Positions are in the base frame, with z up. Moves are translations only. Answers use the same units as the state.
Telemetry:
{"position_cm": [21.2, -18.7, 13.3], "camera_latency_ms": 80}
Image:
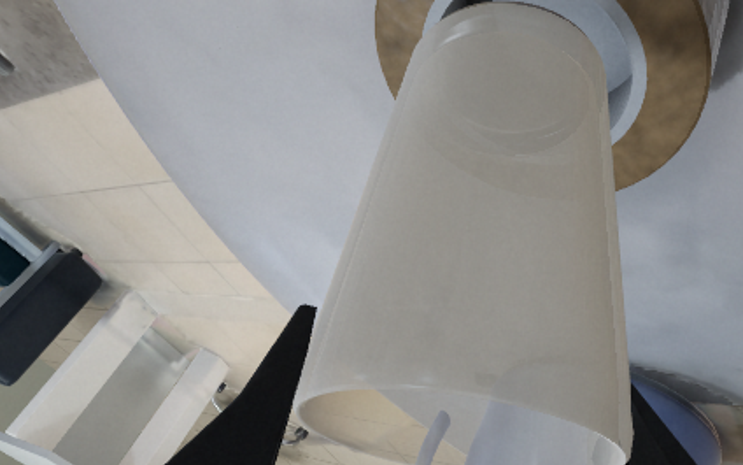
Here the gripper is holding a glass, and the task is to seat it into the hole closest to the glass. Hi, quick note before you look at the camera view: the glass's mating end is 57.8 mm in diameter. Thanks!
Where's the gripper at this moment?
[21.2, -18.7, 13.3]
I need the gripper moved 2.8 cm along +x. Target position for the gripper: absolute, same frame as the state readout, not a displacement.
[24.0, -18.7, 13.3]
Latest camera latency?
80 ms
